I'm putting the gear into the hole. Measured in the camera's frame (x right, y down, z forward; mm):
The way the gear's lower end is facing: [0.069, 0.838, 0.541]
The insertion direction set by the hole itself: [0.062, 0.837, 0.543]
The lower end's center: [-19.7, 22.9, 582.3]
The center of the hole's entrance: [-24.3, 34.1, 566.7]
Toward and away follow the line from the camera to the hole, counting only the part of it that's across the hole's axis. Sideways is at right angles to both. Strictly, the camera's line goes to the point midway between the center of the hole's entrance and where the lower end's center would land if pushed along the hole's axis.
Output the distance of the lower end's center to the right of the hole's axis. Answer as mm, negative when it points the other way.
6
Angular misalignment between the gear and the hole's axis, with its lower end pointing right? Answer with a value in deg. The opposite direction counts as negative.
0
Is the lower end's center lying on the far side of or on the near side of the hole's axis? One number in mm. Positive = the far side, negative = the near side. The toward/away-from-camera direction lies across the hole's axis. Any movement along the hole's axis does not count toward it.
19
